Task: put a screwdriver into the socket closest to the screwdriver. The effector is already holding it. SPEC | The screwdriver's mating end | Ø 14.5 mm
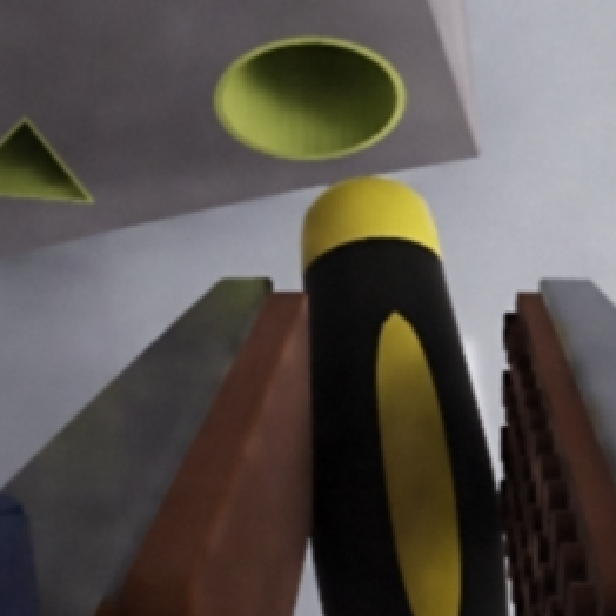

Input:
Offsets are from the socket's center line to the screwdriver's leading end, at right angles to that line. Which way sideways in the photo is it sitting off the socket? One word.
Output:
right
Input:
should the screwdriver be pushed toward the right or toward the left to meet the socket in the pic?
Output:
toward the left
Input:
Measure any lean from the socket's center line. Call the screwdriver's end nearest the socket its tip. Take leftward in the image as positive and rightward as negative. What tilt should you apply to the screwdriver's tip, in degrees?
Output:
-4°
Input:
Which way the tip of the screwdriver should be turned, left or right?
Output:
It should be turned to the right.
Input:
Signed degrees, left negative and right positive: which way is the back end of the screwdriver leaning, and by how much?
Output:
+4°
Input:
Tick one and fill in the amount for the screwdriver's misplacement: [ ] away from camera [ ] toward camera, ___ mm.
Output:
Away from camera, 5.0 mm
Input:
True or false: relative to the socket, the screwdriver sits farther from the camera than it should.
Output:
True
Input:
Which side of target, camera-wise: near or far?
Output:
Far.
